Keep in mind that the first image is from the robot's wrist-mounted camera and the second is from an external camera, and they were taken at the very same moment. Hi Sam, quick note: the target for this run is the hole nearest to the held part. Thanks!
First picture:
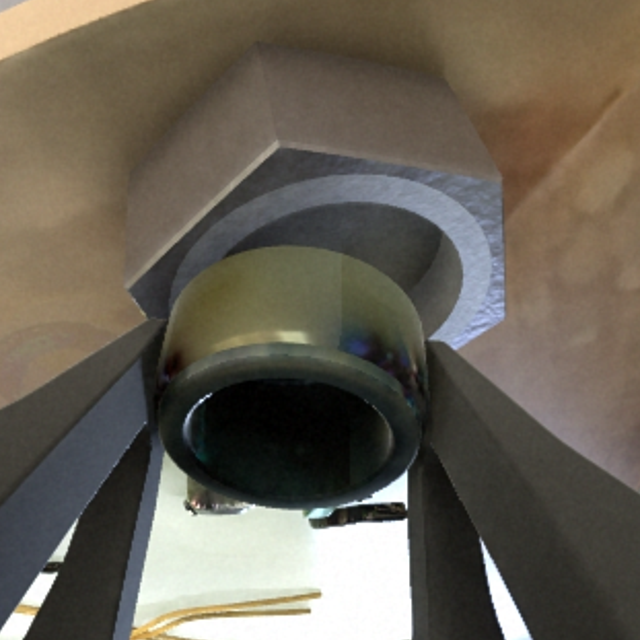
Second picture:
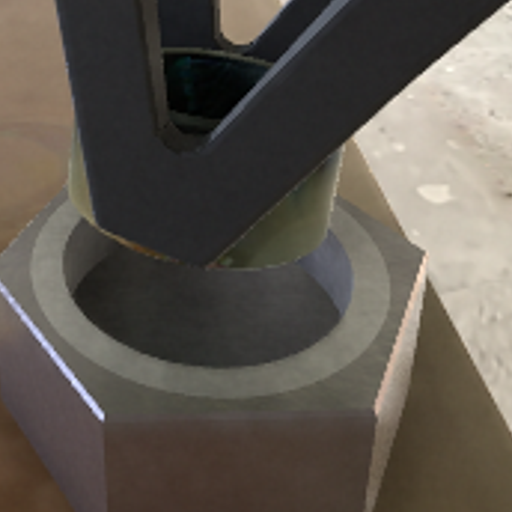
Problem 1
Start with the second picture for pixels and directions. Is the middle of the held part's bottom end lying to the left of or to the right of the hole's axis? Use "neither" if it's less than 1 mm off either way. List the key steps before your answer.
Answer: Leading end at (193, 204), hole at (202, 259)
Gap along the axis ≈ 4.3 mm
Pushed straight in, it lands at (193, 229)
Its miss has a component of 9.8 px to the left
Scale that way ≈ 7.44 px/mm
Offset = 9.8 / 7.44 = 1.3 mm
Final answer: Left

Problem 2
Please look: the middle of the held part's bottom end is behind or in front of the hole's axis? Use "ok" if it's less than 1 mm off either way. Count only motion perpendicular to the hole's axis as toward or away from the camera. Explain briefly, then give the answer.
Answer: The second picture: leading end at (193, 204), hole at (202, 259)
The first picture: leading end at (295, 341), hole at (334, 304)
Let g be the gap along the axis, d the offset away from the second picture's camera, and s the offset to the right in the second picture
s ≈ -1.3 mm
In the second picture it looks 7.4 mm out along the axis: 0.77 g + 0.64 d = 7.4
In the first picture it looks -6.5 mm across the axis (right is positive): -1.0 d + 0.08 s = -6.5
Solving: g = 4.3 mm, d = 6.4 mm
Final answer: Behind

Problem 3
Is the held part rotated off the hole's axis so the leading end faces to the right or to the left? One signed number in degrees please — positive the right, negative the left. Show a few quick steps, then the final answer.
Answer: Leading end at (193, 204)
10 mm back along its center line: (203, 138)
If it were straight, that would be at (194, 143)
The difference has a component of 9.4 px to the right
At about 7.6 px/mm, that's 9.4 / 7.6 = 1.2 mm
Its back end leans asin(1.2 / 10) = 7° that way, so its leading end points to the left
Final answer: -7

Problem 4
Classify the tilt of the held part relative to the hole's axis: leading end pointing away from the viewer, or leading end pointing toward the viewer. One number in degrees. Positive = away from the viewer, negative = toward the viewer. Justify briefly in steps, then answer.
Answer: Leading end at (193, 204)
10 mm back along its center line: (203, 138)
If it were straight, that would be at (194, 143)
The difference has a component of 7.1 px away from the viewer
At about 4.04 px/mm, that's 7.1 / 4.04 = 1.8 mm
Its back end leans asin(1.8 / 10) = 10° that way, so its leading end points toward the viewer
Final answer: -10
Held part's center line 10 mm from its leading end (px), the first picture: (291, 397)
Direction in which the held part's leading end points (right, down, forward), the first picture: [0.05, -0.73, 0.68]
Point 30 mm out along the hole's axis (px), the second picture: (205, 62)
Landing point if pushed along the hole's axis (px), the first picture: (291, 317)
